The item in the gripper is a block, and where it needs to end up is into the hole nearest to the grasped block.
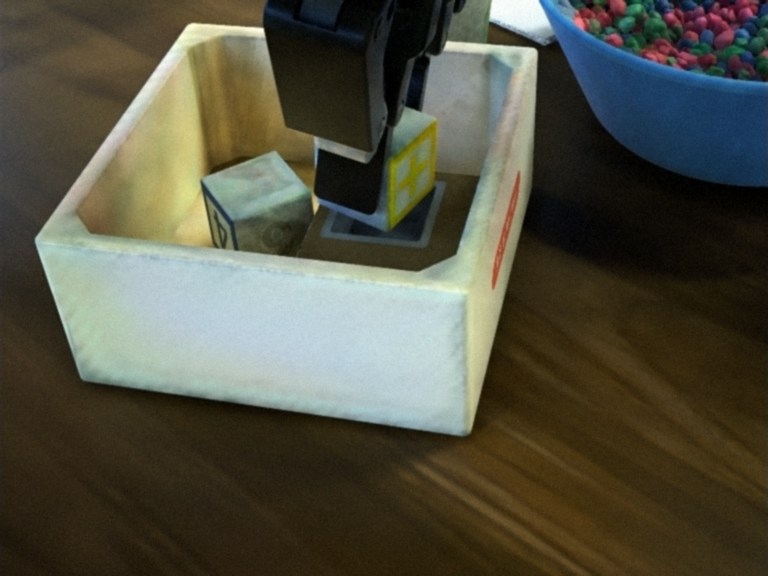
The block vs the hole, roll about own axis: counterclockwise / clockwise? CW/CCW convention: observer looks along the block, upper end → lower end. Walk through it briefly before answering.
Across its lower end, its midline runs from (340, 181) to (412, 210)
Matched to the hole, that would run from (333, 190) to (418, 201)
So it's rolled about 21° clockwise
So: clockwise

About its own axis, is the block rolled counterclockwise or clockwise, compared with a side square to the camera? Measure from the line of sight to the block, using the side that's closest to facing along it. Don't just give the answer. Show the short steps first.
Across its lower end, its midline runs from (340, 181) to (412, 210)
Square to the camera, that would run from (332, 196) to (419, 194)
So it's rolled about 35° clockwise
So: clockwise

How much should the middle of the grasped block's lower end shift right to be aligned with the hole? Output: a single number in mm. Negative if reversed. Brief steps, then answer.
Lower end at (376, 195), hole at (384, 208)
Gap along the axis ≈ 2.3 mm
Pushed straight in, it lands at (376, 201)
Its miss has a component of 7.2 px left
Scale that way ≈ 2.94 px/mm
Offset = 7.2 / 2.94 = 2.4 mm
So: 2.4

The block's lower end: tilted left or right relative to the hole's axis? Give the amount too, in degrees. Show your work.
Lower end at (376, 195)
10 mm back along its center line: (375, 172)
If it were straight, that would be at (374, 172)
The difference has a component of 1.3 px right
At about 2.99 px/mm, that's 1.3 / 2.99 = 0.4 mm
Its upper end leans asin(0.4 / 10) = 2° that way, so its lower end points left
So: left, 2°

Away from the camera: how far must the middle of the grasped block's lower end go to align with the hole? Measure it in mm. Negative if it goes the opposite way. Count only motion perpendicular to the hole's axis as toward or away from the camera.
-4.4
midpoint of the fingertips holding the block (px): (366, 171)
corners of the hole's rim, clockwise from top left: (351, 177), (437, 186), (419, 241), (328, 232)
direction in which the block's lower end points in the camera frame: [0.01, 0.74, 0.67]
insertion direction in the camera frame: [0.06, 0.74, 0.67]
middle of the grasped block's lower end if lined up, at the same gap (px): (383, 203)
